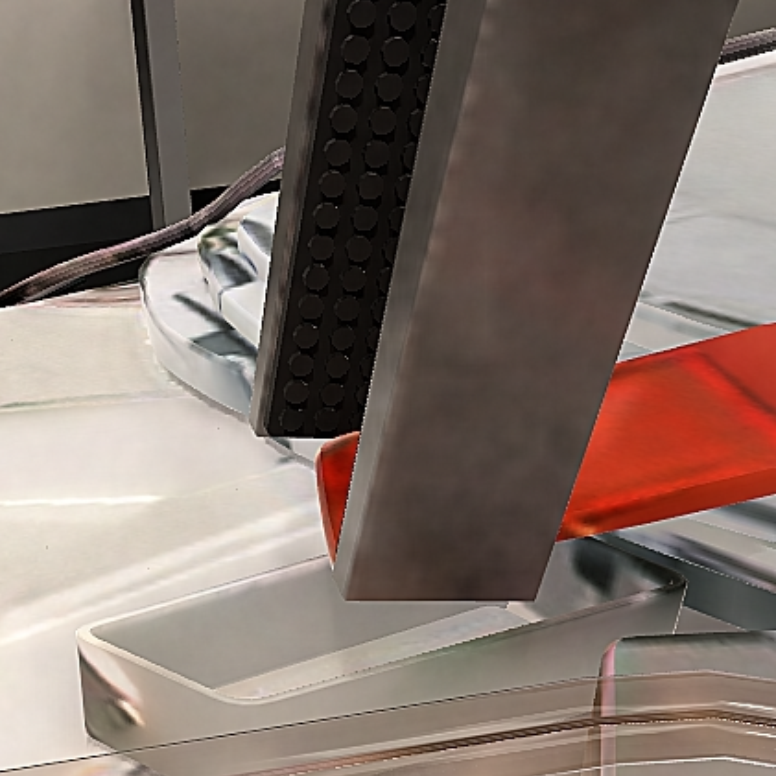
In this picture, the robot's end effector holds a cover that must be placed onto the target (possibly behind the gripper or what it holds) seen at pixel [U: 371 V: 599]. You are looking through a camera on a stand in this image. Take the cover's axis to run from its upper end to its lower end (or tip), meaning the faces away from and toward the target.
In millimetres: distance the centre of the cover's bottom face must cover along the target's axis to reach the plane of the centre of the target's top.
12.1 mm
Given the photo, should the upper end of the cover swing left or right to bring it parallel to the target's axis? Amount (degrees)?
right, 6°
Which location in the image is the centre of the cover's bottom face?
(579, 465)
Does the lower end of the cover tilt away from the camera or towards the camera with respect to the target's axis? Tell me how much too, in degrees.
away, 4°
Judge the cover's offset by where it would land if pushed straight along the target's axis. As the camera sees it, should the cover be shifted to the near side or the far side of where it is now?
the near side
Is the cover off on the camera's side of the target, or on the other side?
the other side
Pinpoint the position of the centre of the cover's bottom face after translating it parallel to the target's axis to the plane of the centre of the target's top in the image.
(572, 548)
